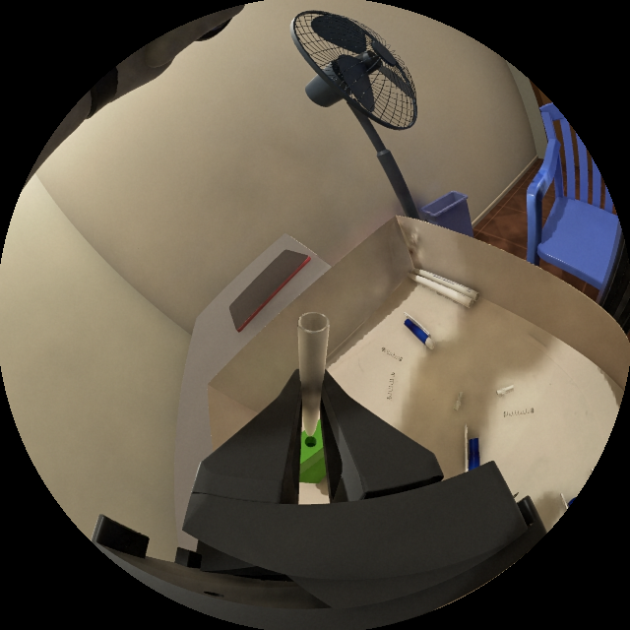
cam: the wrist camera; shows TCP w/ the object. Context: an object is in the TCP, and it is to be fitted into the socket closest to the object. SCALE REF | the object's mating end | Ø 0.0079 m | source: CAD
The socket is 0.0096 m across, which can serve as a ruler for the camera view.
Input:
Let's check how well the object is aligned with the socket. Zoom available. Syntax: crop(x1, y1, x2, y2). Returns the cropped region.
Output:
crop(280, 390, 380, 490)
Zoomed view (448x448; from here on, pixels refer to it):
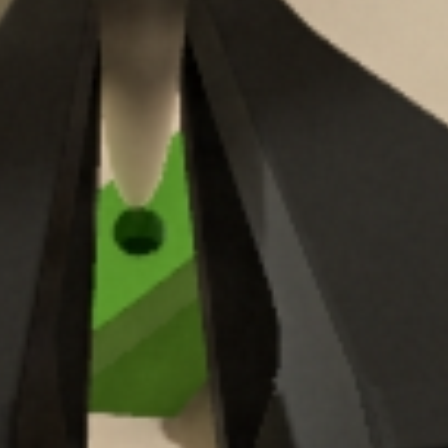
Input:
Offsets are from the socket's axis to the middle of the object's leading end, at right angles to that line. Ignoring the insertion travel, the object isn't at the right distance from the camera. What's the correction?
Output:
Move it farther from the camera.
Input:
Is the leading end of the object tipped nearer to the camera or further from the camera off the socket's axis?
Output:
Further
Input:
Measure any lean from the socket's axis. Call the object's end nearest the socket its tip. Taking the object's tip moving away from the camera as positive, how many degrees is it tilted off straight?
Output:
3°
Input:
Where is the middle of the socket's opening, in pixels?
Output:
(139,231)
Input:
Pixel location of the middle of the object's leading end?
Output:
(136,195)
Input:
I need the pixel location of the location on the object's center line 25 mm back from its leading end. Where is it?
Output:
(137,137)
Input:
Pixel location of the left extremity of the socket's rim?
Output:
(111,232)
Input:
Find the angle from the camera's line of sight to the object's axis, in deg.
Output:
19
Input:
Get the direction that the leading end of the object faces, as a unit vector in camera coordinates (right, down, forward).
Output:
[-0.03, 0.76, 0.64]
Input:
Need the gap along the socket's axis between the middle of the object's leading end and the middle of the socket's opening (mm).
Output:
23.2
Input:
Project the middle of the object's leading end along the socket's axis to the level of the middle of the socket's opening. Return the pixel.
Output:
(137,240)
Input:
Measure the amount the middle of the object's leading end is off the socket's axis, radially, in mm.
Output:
1.8
